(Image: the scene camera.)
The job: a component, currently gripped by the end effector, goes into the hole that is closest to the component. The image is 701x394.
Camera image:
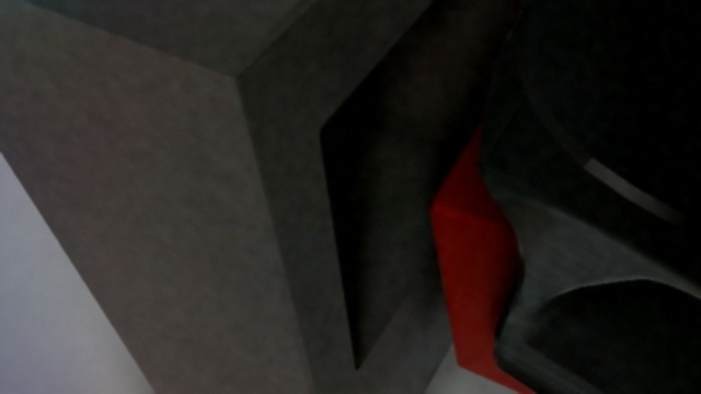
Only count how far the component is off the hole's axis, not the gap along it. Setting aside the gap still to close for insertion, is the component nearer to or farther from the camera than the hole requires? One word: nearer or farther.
farther

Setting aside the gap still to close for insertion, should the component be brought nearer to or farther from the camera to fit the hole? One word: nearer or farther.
nearer

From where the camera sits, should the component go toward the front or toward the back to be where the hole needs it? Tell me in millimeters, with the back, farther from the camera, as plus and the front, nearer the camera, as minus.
-28 mm

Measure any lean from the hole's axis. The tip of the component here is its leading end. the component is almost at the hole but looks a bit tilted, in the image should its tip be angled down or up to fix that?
its tip should be angled up.

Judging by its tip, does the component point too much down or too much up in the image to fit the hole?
down

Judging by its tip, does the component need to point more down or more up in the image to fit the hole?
up

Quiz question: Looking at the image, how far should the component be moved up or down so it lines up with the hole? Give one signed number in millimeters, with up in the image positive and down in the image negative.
+2 mm

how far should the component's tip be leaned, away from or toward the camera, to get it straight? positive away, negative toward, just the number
-4°
